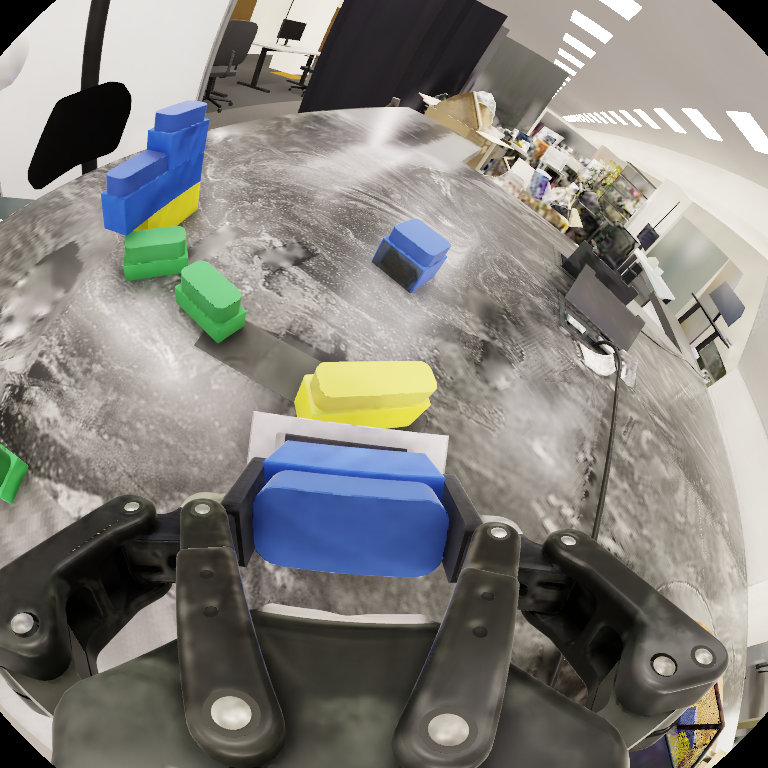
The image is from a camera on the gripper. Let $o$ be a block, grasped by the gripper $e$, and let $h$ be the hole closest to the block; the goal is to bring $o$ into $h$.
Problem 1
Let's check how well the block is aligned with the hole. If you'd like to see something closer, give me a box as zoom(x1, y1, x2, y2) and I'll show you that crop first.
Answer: zoom(180, 250, 530, 600)
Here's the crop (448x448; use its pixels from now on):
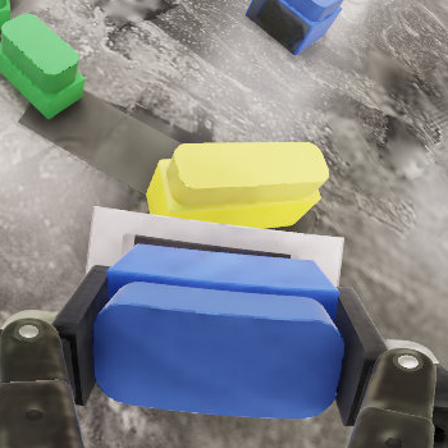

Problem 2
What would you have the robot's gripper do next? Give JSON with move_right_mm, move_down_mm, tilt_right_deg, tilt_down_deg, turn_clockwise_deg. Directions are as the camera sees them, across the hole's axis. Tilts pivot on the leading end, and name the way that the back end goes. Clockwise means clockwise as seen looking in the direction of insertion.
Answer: {"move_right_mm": -6.1, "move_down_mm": -1.1, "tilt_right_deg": 0, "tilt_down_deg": -9, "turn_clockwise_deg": 2}
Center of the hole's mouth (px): [205, 290]
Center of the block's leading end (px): [221, 296]
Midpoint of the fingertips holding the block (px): [221, 300]
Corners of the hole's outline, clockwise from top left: [123, 232], [299, 255], [288, 343], [113, 321]
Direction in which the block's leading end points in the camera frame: [-0.06, -0.03, 1.00]

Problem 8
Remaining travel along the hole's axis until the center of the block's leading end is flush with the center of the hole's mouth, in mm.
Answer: Can't tell exactly when looking along the axis: roughly 0 to 10 mm. A look from the side would help.
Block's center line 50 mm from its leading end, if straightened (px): [218, 326]
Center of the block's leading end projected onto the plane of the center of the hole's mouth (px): [222, 293]
